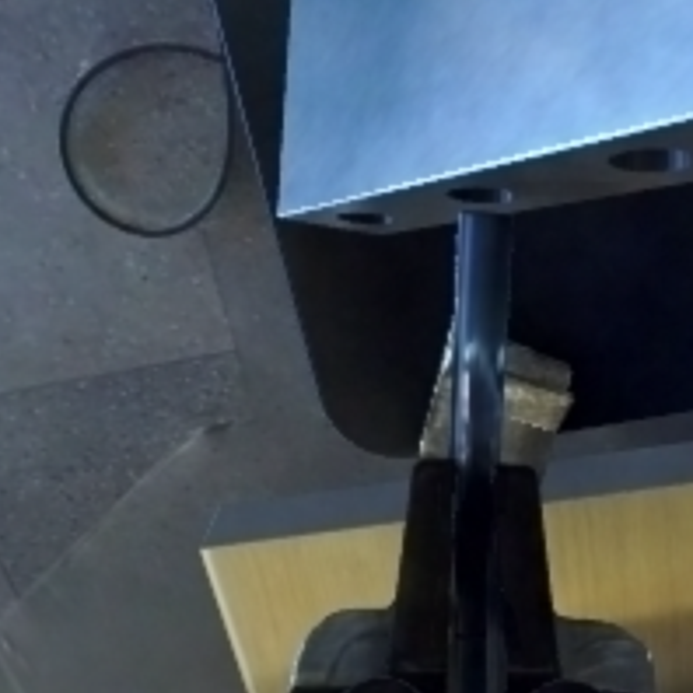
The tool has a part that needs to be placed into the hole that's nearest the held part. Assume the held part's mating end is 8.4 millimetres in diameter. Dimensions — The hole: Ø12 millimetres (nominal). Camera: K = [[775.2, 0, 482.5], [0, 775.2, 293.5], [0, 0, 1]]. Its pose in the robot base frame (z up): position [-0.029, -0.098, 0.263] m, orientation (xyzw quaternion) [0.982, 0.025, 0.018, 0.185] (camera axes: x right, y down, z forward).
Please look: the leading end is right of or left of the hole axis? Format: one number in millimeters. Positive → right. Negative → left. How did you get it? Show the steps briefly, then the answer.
Leading end at (486, 212), hole at (482, 195)
Gap along the axis ≈ 4.4 mm
Pushed straight in, it lands at (487, 184)
Its miss has a component of 4.7 px right
Scale that way ≈ 6.26 px/mm
Offset = 4.7 / 6.26 = 0.8 mm
Answer: 0.8
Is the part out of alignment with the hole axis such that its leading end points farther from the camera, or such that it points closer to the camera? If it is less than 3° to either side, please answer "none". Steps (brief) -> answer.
If it were straight, the part would be seen about 79° from end-on
It's seen about 92° from end-on
Its back end leans 92 - 79 = 13° farther from the camera, so its leading end points closer to the camera
Answer: closer
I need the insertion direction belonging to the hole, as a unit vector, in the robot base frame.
[0.00, 0.89, -0.45]
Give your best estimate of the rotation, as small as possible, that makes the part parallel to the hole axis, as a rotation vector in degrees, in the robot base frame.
[-14, 0, 0]
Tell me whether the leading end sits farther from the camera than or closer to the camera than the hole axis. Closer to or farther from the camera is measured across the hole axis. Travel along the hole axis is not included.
closer
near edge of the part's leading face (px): (486, 213)
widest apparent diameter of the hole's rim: 73 px
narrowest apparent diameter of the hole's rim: 16 px
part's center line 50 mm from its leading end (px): (471, 519)
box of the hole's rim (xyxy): [445, 187, 518, 203]
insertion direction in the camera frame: [0.04, -0.99, 0.09]
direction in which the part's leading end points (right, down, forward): [0.05, -0.99, -0.14]
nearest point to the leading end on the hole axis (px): (481, 221)
